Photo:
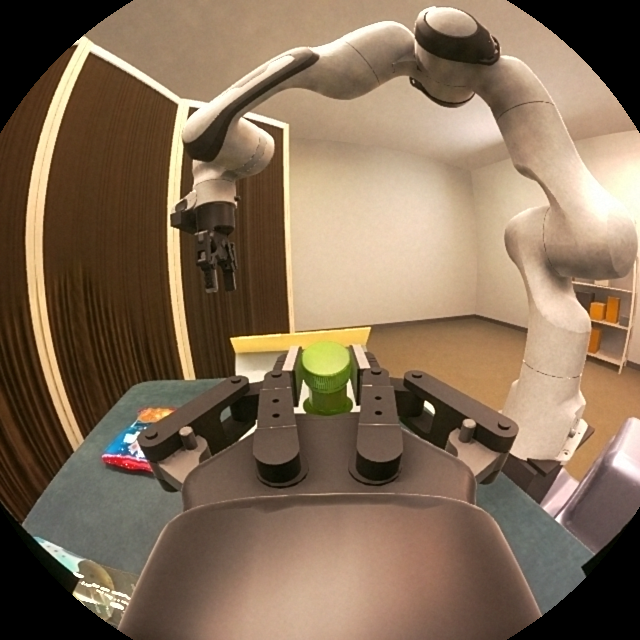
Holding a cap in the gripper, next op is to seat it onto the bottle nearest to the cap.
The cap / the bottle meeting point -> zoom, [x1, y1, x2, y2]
[270, 330, 370, 430]
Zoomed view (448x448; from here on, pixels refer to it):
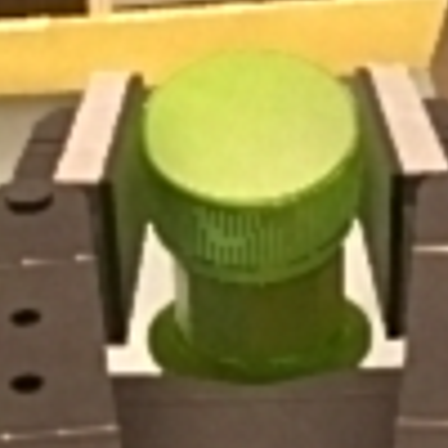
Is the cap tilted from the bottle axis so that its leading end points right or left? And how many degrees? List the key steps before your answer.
Leading end at [252, 197]
10 mm back along its center line: [250, 149]
If it were straight, that would be at [250, 130]
The difference has a component of 0.5 px left
At about 7.36 px/mm, that's 0.5 / 7.36 = 0.1 mm
Its top leans asin(0.1 / 10) = 1° that way, so its leading end points right
Final answer: Right, 1 degree
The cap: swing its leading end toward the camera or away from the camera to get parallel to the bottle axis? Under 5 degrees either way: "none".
Toward
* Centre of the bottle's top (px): [257, 247]
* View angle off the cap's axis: 40 degrees
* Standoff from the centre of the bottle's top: 8.0 mm
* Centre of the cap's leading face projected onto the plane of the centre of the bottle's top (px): [254, 247]
